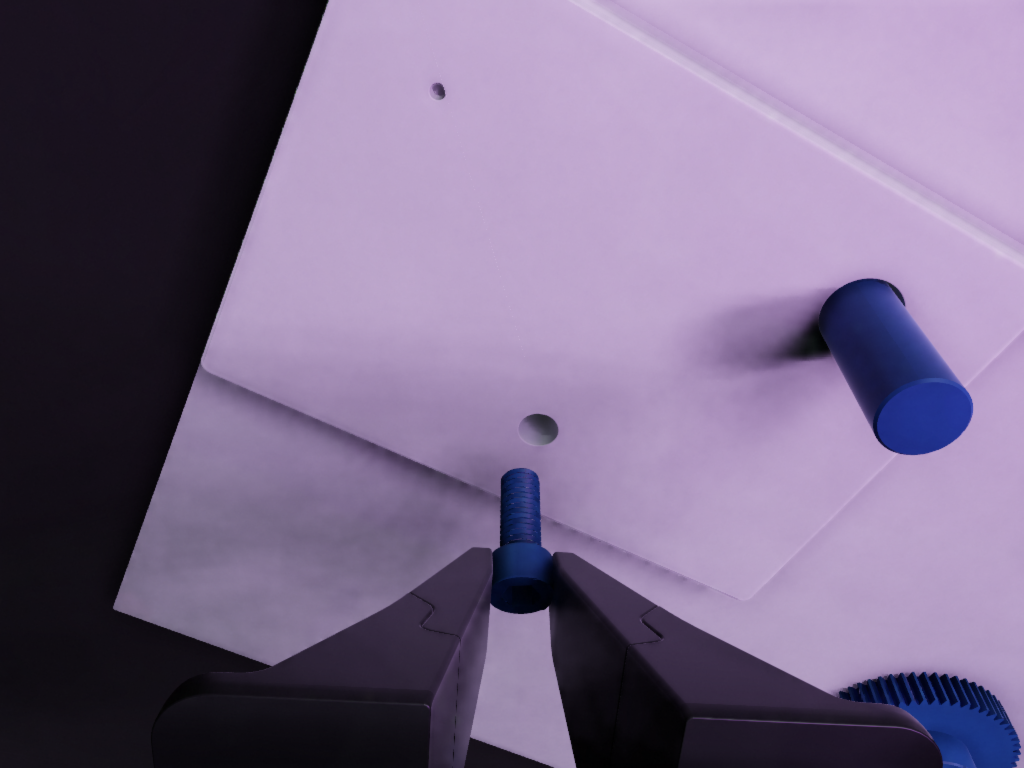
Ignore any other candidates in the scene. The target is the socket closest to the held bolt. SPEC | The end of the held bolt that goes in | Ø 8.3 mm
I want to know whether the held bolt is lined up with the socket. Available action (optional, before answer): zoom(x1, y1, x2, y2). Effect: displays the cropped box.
zoom(420, 360, 650, 590)
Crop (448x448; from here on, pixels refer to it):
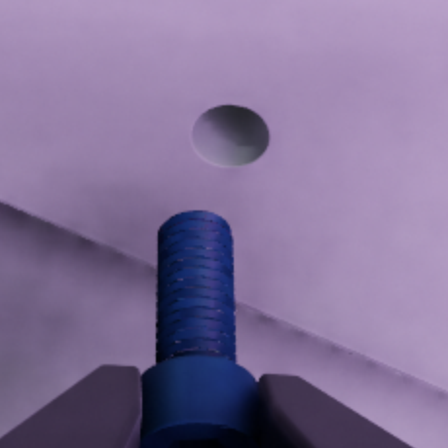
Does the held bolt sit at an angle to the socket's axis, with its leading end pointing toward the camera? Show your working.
Leading end at (195, 234)
20 mm back along its center line: (198, 389)
If it were straight, that would be at (185, 365)
The difference has a component of 25.2 px away from the camera
At about 7.27 px/mm, that's 25.2 / 7.27 = 3.5 mm
Its rear end leans asin(3.5 / 20) = 10° that way, so its leading end points toward the camera
Answer: yes
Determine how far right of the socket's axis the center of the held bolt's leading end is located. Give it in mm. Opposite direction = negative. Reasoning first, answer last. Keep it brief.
Leading end at (195, 234), socket at (230, 137)
Gap along the axis ≈ 17.8 mm
Pushed straight in, it lands at (202, 138)
Its miss has a component of 27.6 px left
Scale that way ≈ 8.45 px/mm
Offset = 27.6 / 8.45 = 3.3 mm
Answer: -3.3
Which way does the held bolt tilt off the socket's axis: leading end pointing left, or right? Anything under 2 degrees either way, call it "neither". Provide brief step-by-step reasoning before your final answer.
Leading end at (195, 234)
20 mm back along its center line: (198, 389)
If it were straight, that would be at (185, 365)
The difference has a component of 14.5 px right
At about 10.07 px/mm, that's 14.5 / 10.07 = 1.4 mm
Its rear end leans asin(1.4 / 20) = 4° that way, so its leading end points left
Answer: left
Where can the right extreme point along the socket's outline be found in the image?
(268, 139)
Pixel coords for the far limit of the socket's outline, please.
(228, 167)
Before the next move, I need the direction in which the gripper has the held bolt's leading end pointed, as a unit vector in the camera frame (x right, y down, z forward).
[-0.01, -0.69, 0.73]
